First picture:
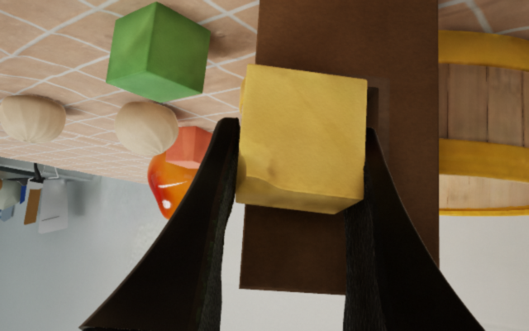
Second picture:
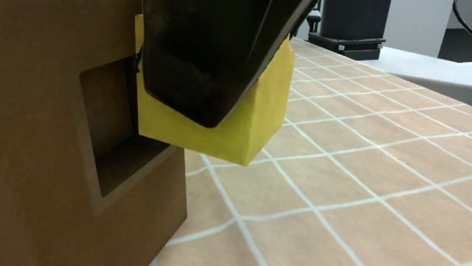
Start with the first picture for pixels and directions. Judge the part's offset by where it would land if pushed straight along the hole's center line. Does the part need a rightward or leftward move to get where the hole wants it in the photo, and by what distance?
Rightward, 14.8 mm

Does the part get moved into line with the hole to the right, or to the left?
right

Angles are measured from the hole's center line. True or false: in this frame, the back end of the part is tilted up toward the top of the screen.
True

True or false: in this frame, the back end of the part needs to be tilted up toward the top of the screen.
False

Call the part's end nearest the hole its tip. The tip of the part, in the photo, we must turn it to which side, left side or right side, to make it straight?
right

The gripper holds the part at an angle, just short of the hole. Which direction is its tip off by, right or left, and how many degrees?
Left, 2 degrees

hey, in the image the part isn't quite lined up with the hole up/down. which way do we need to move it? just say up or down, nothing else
up

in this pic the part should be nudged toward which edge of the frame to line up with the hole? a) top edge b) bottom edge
a
